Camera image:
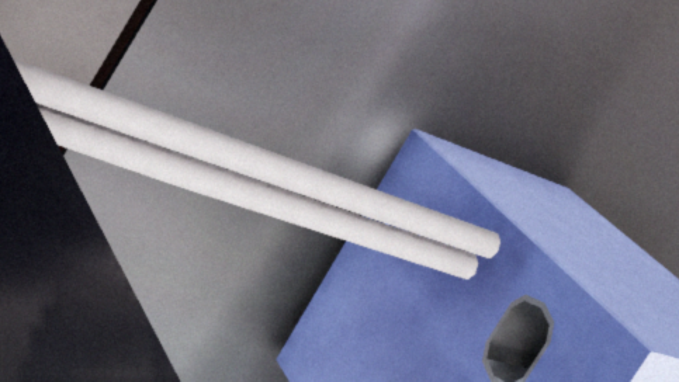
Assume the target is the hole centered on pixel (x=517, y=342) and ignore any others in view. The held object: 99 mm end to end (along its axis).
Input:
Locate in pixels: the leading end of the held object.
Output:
(482, 256)

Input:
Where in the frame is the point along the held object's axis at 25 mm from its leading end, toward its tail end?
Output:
(305, 195)

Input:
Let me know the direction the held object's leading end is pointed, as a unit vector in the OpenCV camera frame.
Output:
[0.80, 0.33, 0.49]

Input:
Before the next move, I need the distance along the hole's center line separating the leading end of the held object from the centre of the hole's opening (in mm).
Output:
7

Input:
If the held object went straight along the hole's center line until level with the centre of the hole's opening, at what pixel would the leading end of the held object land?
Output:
(524, 269)

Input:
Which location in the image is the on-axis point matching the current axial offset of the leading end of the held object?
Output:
(474, 331)

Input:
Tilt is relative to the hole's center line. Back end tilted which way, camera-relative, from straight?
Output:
Away from the camera.

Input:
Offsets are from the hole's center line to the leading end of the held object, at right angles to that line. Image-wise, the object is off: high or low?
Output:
High

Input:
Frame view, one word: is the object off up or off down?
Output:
up

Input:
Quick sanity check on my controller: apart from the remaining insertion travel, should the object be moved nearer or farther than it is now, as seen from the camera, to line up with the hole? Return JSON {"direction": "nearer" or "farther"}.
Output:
{"direction": "nearer"}

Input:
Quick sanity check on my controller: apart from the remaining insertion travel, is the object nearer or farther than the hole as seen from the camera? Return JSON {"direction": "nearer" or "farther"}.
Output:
{"direction": "farther"}
